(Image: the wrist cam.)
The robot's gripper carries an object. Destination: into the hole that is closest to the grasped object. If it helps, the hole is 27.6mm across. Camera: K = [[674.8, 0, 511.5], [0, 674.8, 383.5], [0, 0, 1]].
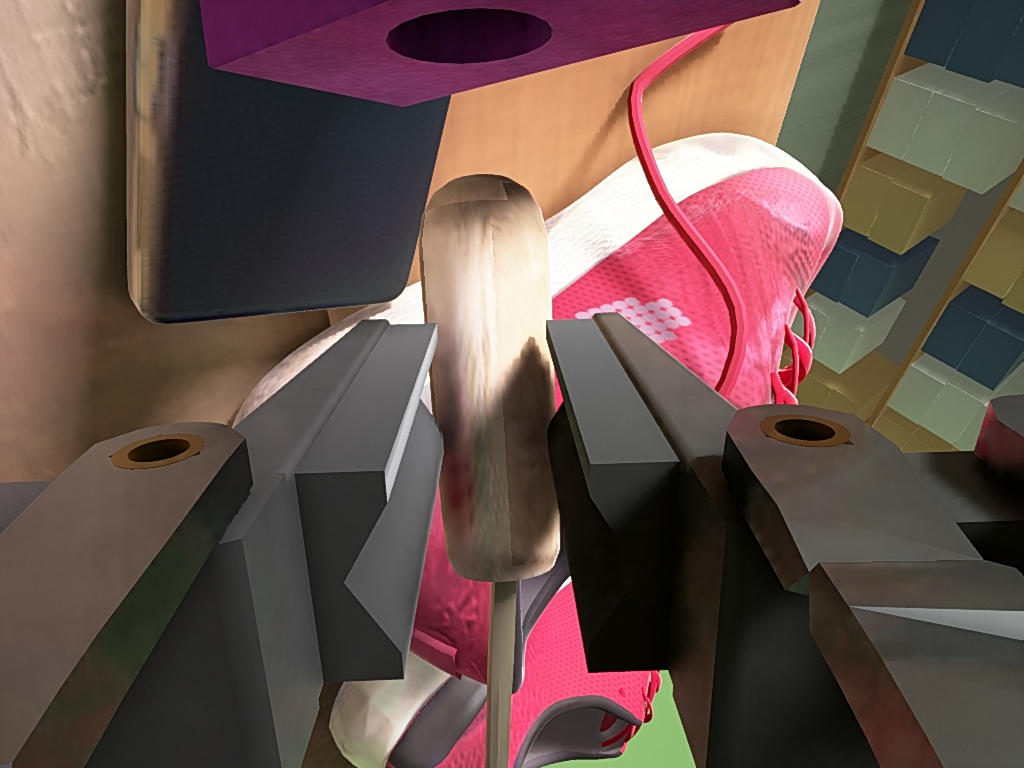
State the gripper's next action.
Tilt the object's tail end 9° away from the camera, pivoting on its leading end. Then guide it straight in.
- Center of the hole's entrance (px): (469, 39)
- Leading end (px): (479, 179)
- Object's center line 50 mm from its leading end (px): (498, 467)
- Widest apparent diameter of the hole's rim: 166 px
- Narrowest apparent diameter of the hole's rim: 54 px
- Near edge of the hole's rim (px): (467, 8)
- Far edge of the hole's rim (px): (471, 63)
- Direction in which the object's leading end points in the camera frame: [-0.06, -1.00, -0.03]
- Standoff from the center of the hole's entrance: 23 mm
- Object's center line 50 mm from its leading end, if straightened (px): (498, 457)
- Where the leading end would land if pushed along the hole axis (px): (469, 38)
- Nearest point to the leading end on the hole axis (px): (479, 179)
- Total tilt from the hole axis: 9°
